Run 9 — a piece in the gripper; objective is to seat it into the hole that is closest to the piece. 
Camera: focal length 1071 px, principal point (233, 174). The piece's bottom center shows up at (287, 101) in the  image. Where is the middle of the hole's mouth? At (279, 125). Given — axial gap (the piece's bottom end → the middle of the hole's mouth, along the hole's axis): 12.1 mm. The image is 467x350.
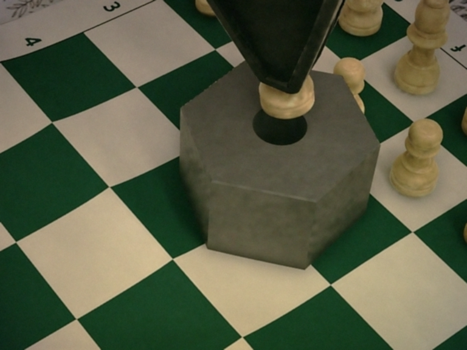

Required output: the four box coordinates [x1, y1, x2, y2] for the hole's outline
[252, 105, 307, 145]
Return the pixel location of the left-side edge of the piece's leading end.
(260, 101)
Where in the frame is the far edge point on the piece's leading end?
(289, 83)
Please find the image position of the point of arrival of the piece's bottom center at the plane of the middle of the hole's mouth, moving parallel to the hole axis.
(284, 127)
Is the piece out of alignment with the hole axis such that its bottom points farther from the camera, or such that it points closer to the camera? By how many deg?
2° closer
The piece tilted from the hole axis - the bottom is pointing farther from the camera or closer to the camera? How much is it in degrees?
2° closer
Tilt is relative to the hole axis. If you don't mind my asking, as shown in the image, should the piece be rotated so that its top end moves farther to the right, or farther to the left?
Its top end should move 9° farther to the right.
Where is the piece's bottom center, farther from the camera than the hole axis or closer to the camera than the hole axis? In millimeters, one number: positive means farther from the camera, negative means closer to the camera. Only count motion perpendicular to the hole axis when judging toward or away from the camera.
-1
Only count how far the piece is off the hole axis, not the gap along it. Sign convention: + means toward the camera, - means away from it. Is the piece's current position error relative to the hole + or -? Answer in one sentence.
The error is +.
